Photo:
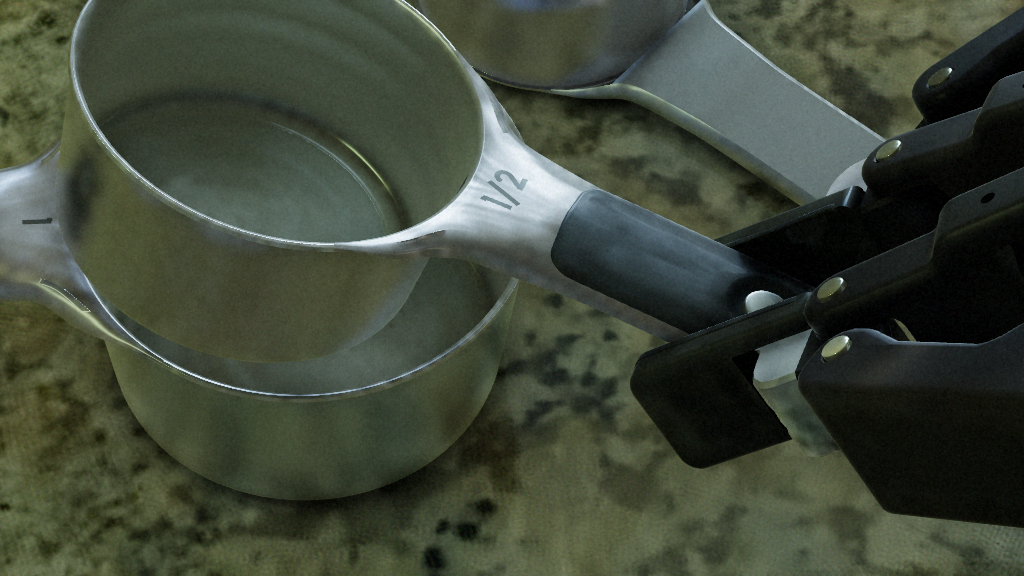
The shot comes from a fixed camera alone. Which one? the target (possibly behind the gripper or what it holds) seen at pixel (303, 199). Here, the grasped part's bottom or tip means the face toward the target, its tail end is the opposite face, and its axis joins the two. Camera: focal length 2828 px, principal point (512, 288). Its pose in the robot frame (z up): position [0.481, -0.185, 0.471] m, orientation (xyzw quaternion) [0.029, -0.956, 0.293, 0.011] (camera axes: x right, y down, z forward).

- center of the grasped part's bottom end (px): (237, 227)
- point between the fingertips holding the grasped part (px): (687, 360)
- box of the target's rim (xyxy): [74, 23, 529, 391]
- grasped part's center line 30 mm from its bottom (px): (276, 108)
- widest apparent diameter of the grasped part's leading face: 369 px
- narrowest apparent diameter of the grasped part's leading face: 257 px
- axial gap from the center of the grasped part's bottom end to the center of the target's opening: 12 mm
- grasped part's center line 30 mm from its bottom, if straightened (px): (229, 124)
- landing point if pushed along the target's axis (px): (239, 265)
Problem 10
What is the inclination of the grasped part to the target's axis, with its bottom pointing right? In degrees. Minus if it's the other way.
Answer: -15.6
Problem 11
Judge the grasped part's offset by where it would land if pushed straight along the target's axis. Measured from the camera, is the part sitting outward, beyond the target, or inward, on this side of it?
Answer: Inward
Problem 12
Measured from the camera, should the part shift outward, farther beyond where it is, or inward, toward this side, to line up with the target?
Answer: Outward
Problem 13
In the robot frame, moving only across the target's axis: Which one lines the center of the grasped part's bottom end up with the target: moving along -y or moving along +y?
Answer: -y
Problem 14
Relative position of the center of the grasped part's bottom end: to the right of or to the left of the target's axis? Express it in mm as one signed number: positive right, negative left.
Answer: -12
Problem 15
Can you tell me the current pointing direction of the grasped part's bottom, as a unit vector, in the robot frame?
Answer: [0.25, 0.17, -0.95]
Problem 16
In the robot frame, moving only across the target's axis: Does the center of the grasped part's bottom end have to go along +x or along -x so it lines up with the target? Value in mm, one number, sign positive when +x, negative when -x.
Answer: -10
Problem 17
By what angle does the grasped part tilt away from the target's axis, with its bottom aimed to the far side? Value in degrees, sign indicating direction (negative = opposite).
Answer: -8.1
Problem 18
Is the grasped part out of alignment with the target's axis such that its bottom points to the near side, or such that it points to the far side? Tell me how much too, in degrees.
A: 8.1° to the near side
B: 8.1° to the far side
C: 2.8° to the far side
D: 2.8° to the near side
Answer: A
